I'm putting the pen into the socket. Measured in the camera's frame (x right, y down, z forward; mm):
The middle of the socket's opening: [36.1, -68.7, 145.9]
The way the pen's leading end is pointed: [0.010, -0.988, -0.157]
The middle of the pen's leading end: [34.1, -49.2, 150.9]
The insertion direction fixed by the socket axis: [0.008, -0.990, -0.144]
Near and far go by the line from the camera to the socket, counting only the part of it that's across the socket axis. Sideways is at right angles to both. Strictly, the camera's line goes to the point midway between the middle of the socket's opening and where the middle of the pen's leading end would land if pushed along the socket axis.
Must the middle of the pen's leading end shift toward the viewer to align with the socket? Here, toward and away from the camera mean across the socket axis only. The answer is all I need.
yes

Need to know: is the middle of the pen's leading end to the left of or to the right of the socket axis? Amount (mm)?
left, 2.2 mm

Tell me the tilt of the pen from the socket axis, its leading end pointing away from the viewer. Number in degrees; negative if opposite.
-0.7
